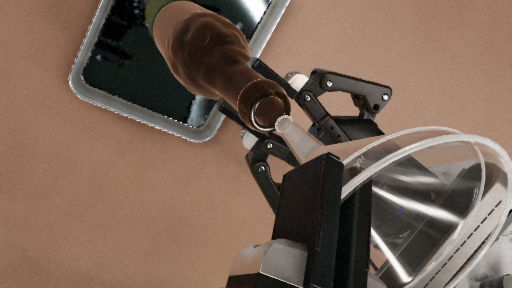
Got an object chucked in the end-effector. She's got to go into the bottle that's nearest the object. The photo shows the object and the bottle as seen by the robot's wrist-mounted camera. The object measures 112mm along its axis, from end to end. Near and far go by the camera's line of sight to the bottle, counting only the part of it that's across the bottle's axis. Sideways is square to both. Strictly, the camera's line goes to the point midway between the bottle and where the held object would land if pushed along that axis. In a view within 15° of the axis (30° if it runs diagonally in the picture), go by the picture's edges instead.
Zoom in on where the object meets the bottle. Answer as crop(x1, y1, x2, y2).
crop(220, 70, 320, 170)
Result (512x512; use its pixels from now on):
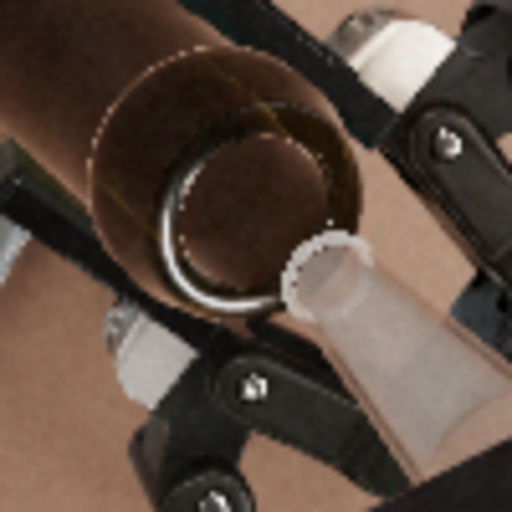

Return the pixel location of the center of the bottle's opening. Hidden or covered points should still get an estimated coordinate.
[258, 216]

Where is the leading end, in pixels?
[326, 275]

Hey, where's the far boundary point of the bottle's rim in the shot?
[309, 263]

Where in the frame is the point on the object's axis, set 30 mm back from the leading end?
[436, 394]

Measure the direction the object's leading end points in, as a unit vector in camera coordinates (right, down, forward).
[-0.34, -0.48, 0.81]

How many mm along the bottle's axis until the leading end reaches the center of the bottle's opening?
2.7 mm

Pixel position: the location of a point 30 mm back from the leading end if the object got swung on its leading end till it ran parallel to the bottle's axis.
[441, 382]

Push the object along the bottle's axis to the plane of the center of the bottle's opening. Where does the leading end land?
[317, 266]

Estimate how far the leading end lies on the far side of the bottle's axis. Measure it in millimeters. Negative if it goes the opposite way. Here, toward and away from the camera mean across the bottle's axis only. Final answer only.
11.2

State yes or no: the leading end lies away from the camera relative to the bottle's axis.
Yes

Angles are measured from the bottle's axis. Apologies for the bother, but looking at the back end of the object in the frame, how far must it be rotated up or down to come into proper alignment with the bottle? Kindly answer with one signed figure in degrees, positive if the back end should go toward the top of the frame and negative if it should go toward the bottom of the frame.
+2°

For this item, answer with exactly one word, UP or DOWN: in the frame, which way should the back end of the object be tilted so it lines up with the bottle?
UP
